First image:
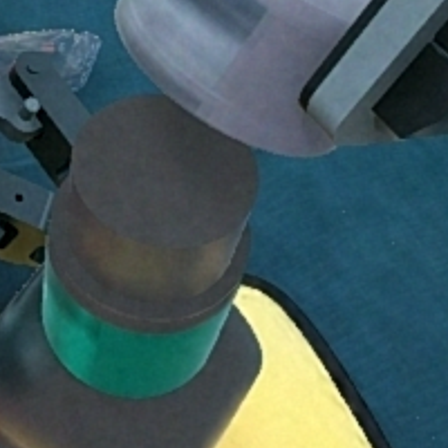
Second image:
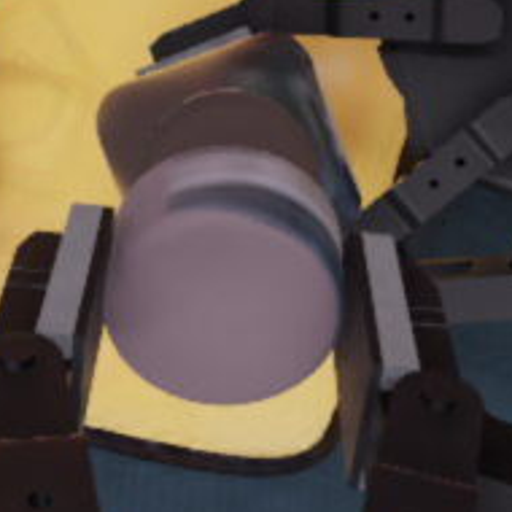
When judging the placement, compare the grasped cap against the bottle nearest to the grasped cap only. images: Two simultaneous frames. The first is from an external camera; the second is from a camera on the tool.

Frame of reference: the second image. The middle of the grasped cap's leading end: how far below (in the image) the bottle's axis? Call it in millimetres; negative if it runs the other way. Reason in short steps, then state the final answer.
Leading end at [226, 244], bottle at [229, 187]
Gap along the axis ≈ 20.6 mm
Pushed straight on, it lands at [228, 231]
Its miss has a component of 43.3 px down in the image
Scale that way ≈ 5.29 px/mm
Offset = 43.3 / 5.29 = 8.2 mm
Answer: 8.2
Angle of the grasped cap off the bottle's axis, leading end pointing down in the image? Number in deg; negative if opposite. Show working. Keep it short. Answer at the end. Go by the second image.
Leading end at [226, 244]
20 mm back along its center line: [223, 314]
If it were straight, that would be at [224, 260]
The difference has a component of 55.9 px down in the image
At about 6.36 px/mm, that's 55.9 / 6.36 = 8.8 mm
Its rear end leans asin(8.8 / 20) = 26° that way, so its leading end points up in the image
Answer: -26
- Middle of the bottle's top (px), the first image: [164, 164]
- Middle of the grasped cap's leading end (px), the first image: [227, 66]
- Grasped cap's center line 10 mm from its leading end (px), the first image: [264, 15]
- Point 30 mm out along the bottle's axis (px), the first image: [196, 44]
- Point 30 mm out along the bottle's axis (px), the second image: [227, 202]
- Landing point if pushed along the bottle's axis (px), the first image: [202, 145]
